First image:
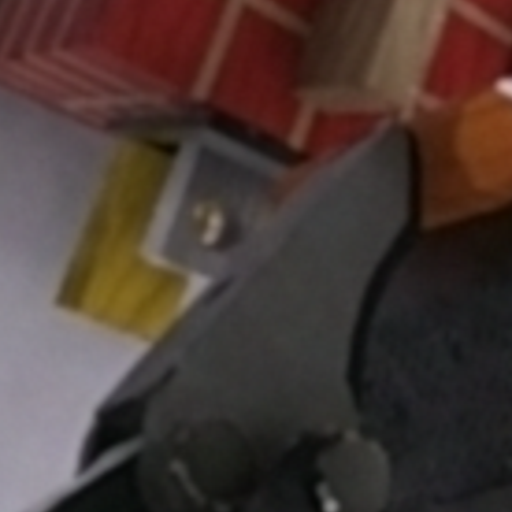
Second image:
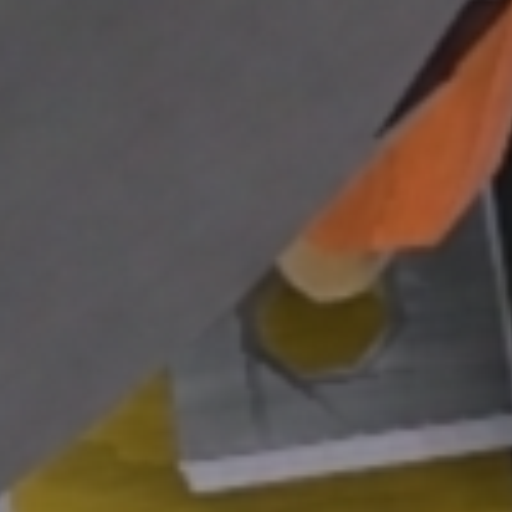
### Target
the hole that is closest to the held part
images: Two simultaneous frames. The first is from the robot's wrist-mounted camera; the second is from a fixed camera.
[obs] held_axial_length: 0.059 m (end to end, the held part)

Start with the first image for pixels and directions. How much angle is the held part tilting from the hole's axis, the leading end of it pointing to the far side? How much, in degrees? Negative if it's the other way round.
5
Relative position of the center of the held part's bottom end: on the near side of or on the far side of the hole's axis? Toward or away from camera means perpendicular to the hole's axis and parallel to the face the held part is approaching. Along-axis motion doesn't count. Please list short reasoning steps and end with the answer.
The first image: leading end at (264, 227), hole at (219, 223)
The second image: leading end at (323, 273), hole at (318, 305)
Let g be the gap along the axis, d the offset away from the first image's camera, and s the offset downward in the first image
s ≈ -0.3 mm
In the first image it looks 6.9 mm out along the axis: 0.49 g + 0.87 d = 6.9
In the second image it looks 1.6 mm out along the axis: 0.28 g - 0.94 d - 0.18 s = 1.6
Solving: g = 11.1 mm, d = 1.7 mm
Answer: Far side
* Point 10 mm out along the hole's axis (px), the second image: (307, 253)
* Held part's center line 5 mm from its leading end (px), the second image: (334, 231)
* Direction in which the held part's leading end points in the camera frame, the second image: [-0.16, 0.37, 0.91]
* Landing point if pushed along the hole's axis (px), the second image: (335, 330)
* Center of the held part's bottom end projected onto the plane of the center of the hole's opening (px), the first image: (228, 223)
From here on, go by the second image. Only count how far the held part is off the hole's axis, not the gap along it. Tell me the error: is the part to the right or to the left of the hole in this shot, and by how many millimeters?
To the right, 0.6 millimeters
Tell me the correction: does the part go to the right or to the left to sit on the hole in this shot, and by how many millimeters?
To the left, 0.6 millimeters
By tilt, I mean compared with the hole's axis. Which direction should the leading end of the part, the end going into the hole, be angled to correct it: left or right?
right
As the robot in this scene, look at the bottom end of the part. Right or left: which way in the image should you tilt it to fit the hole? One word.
right
